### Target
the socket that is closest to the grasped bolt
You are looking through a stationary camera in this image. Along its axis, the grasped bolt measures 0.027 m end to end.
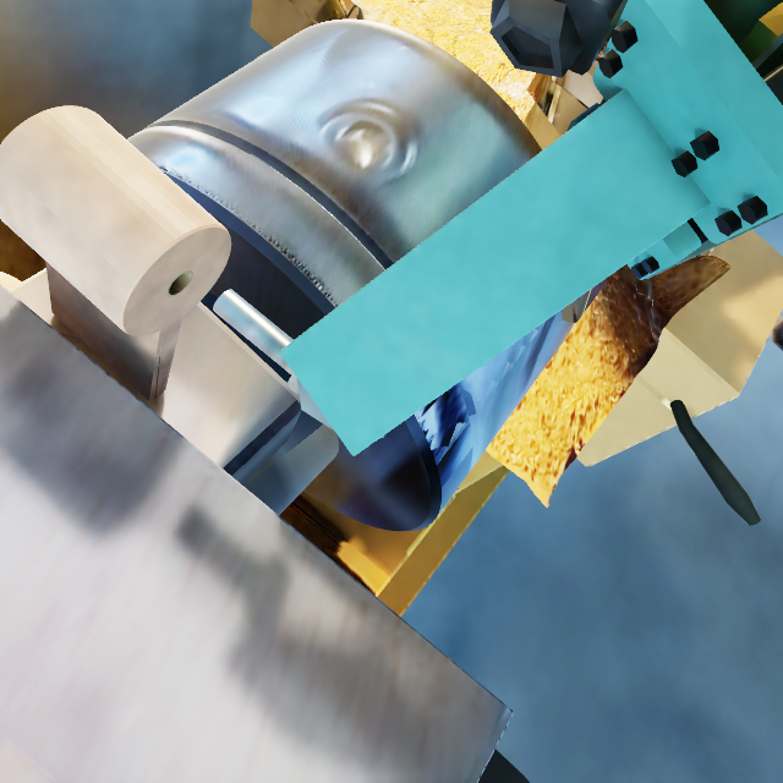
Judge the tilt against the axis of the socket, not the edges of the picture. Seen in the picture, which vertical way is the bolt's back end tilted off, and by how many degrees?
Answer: Up, 3°
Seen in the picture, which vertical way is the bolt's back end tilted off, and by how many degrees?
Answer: Up, 3°
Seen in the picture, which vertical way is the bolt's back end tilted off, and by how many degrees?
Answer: Up, 3°
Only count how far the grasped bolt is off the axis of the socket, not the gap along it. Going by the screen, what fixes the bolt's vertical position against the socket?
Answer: Bring it lower
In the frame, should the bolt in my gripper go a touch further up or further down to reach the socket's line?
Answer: down
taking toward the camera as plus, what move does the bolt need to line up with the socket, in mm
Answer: -8 mm
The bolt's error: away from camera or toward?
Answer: Toward the camera.
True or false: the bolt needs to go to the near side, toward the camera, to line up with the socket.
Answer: False
